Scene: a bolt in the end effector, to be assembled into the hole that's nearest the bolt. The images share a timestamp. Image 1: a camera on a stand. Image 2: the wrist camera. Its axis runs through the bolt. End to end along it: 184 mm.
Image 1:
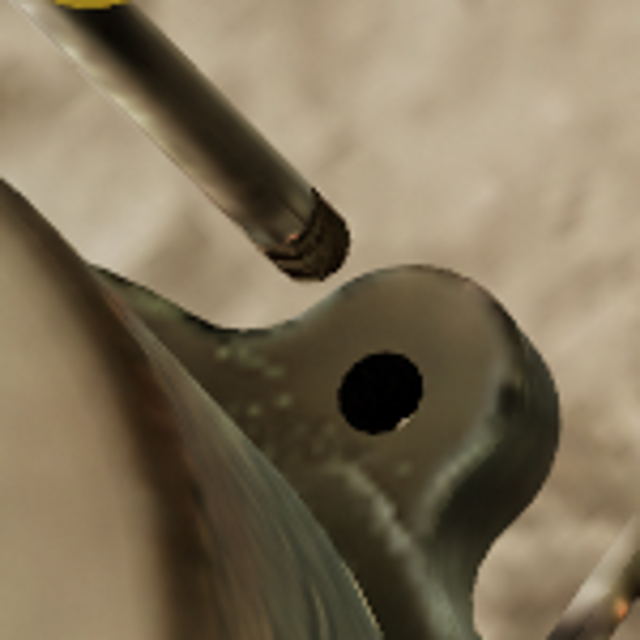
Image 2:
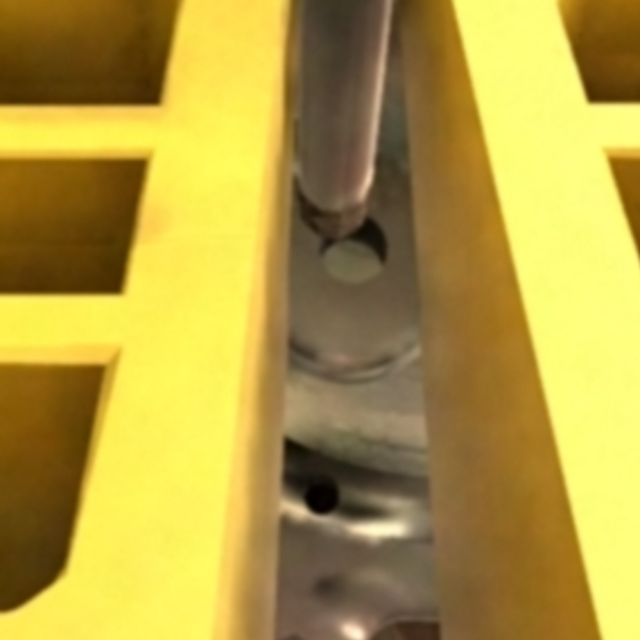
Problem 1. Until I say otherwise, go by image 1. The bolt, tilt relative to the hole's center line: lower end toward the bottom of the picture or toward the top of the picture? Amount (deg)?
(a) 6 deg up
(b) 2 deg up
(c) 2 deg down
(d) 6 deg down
b
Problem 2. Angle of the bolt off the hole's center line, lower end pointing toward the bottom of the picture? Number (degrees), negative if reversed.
-2
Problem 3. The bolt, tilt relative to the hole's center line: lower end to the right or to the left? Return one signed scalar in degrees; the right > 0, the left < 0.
2
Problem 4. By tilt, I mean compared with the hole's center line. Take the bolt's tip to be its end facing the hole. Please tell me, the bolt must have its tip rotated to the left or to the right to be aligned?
To the left.
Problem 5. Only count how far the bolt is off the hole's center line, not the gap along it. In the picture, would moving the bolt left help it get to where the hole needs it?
Yes
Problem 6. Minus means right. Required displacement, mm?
3.0 mm
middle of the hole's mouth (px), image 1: (381, 393)
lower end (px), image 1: (315, 248)
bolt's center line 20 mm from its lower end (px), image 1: (204, 135)
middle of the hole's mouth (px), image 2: (353, 247)
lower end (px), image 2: (332, 206)
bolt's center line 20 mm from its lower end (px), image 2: (338, 118)
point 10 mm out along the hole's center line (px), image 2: (356, 219)
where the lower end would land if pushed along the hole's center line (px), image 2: (328, 272)
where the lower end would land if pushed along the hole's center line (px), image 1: (424, 381)
